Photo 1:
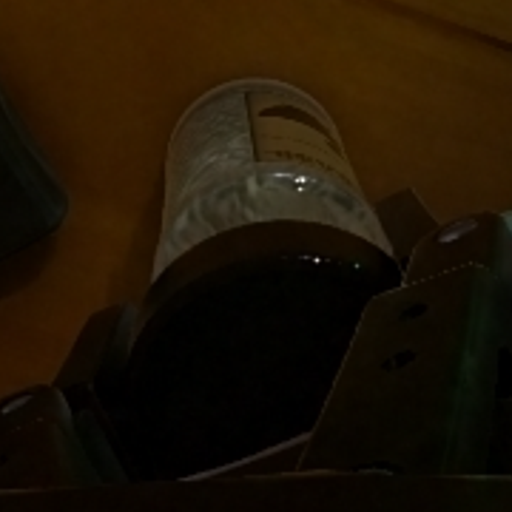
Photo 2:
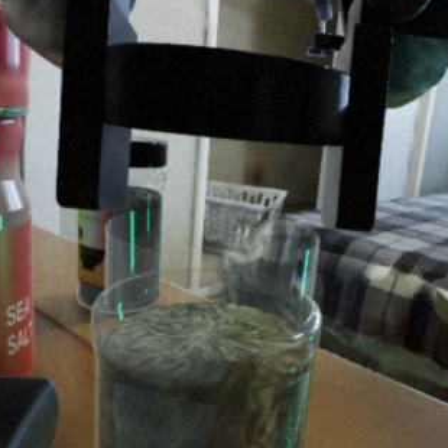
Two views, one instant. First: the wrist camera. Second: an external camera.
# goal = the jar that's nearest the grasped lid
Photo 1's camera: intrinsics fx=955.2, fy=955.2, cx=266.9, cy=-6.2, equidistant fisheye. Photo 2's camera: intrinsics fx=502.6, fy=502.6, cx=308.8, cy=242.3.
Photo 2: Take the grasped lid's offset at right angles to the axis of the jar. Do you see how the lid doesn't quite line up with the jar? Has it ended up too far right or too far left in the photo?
It's ended up too far right.
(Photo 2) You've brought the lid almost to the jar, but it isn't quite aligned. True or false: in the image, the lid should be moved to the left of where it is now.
True
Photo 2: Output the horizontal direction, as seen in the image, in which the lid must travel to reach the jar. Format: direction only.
left
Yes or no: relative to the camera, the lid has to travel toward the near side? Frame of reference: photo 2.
Yes
